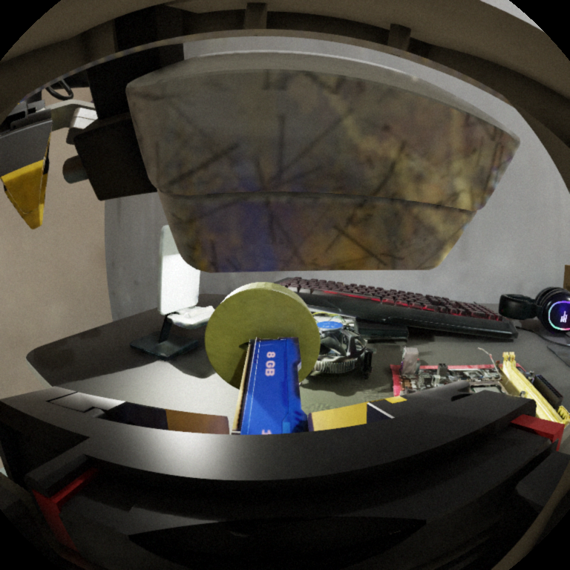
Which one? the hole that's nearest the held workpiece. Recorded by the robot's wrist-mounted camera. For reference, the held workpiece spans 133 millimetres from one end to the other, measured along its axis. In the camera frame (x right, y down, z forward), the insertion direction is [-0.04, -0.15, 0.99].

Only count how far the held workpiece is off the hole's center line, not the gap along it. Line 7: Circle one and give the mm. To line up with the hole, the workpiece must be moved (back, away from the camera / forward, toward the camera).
Back, away from the camera, 7.9 mm
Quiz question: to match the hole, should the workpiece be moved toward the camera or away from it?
Away from it
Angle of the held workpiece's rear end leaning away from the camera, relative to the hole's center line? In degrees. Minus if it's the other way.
+10
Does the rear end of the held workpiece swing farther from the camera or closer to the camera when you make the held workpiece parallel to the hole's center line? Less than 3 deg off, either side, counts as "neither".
closer
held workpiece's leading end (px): (273, 340)
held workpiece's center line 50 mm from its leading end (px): (271, 389)
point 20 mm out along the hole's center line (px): (260, 358)
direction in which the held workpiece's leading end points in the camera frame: [-0.01, -0.33, 0.95]
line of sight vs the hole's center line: 23 deg
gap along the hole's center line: 6.0 mm
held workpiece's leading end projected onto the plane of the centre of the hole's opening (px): (273, 336)
